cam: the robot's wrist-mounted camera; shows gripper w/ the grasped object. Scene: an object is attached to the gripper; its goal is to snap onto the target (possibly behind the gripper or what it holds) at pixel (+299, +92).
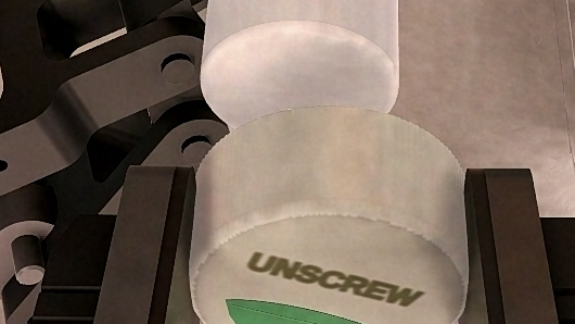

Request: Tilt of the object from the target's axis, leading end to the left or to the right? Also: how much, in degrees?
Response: left, 1°
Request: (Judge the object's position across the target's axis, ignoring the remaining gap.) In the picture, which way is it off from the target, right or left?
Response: right
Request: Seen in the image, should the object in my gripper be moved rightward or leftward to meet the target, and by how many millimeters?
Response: Leftward, 4 mm
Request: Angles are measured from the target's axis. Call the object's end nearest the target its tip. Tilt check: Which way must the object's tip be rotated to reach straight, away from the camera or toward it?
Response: The tip must be rotated 5° toward the camera.
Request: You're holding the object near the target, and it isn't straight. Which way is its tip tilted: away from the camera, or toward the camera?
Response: away
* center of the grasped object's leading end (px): (330, 196)
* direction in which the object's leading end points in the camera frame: [-0.01, -0.72, 0.69]
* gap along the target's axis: 15 mm
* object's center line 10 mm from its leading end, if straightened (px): (328, 272)
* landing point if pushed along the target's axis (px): (334, 94)
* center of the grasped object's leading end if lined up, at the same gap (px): (293, 195)
